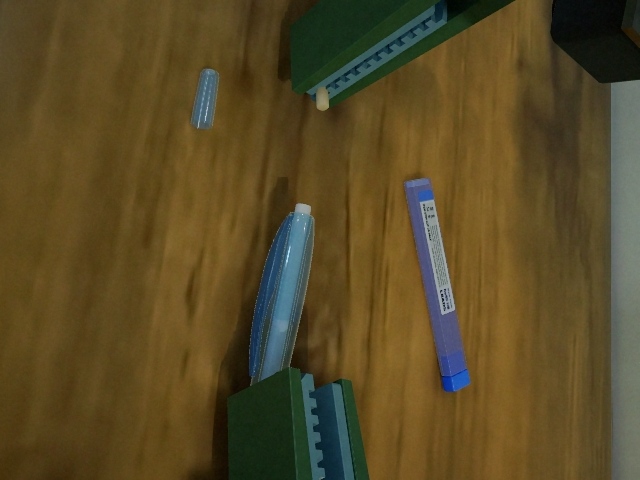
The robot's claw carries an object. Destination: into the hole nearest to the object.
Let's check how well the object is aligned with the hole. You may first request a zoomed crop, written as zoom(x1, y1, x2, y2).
zoom(220, 50, 430, 260)
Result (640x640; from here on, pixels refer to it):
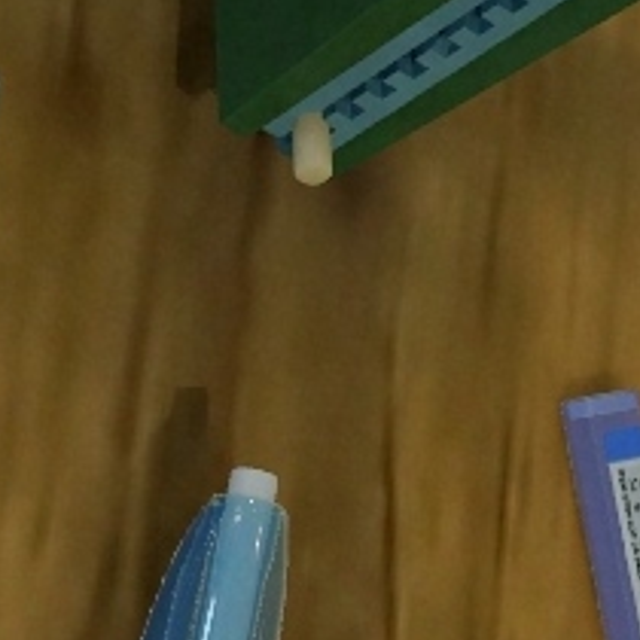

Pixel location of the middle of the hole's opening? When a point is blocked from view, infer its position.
(254, 475)

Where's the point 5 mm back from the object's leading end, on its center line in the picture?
(310, 131)

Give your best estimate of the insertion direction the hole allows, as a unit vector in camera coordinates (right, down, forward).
[-0.18, 0.96, -0.20]

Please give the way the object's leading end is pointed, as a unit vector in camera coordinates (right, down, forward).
[0.05, 0.90, -0.43]

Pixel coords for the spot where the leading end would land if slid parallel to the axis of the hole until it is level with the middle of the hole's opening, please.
(255, 478)

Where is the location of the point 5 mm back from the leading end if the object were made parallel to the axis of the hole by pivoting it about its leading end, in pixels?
(322, 125)

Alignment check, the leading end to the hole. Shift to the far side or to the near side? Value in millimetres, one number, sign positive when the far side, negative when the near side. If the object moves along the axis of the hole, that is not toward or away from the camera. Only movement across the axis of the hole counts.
-1.2

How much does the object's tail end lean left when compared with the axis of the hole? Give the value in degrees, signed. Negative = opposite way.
12

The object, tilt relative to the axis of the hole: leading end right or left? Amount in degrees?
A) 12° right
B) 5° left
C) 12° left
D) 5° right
A

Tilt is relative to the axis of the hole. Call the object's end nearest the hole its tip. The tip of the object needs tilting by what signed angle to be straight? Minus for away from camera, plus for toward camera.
-15°
